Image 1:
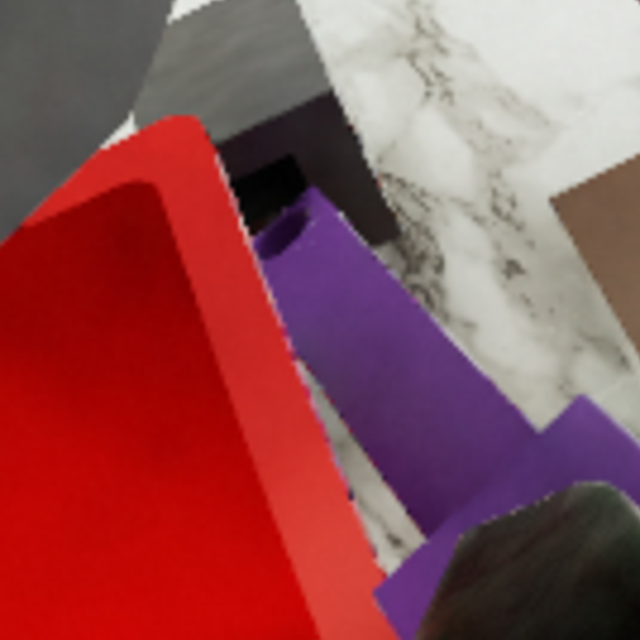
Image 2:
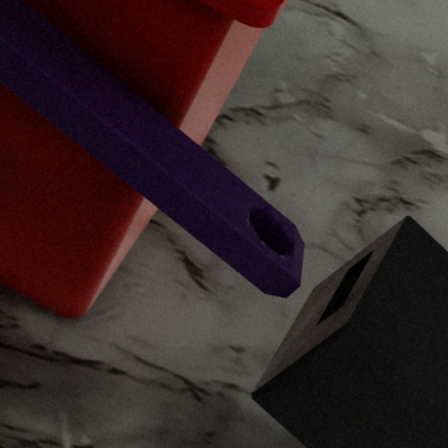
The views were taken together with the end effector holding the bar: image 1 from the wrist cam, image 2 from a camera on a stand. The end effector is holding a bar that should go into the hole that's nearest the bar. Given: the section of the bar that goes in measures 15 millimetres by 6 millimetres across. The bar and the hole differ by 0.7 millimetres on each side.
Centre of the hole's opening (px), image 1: (251, 198)
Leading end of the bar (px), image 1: (281, 229)
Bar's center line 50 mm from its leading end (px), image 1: (388, 365)
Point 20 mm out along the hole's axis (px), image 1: (267, 260)
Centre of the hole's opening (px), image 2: (345, 287)
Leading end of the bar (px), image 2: (296, 271)
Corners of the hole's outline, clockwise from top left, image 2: (347, 269), (375, 248), (342, 306), (314, 327)
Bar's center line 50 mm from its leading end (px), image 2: (58, 78)
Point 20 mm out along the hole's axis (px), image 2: (256, 205)
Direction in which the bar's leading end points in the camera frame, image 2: [0.72, 0.59, 0.36]
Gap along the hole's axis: 8 mm
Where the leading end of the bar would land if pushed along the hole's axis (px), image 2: (330, 303)
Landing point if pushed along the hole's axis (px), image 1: (274, 205)
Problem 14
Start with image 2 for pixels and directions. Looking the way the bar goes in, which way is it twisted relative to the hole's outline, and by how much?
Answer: Counterclockwise, 15°
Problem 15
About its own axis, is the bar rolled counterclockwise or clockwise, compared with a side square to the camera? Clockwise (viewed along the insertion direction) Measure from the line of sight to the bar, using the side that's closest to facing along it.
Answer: Clockwise
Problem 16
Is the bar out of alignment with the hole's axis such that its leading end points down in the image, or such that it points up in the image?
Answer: Up
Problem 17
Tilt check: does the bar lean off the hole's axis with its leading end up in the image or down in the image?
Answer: Up
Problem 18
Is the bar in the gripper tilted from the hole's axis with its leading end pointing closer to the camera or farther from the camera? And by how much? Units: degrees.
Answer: Farther, 9°
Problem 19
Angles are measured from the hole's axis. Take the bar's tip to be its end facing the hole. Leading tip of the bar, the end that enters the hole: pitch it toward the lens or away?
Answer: Toward the lens
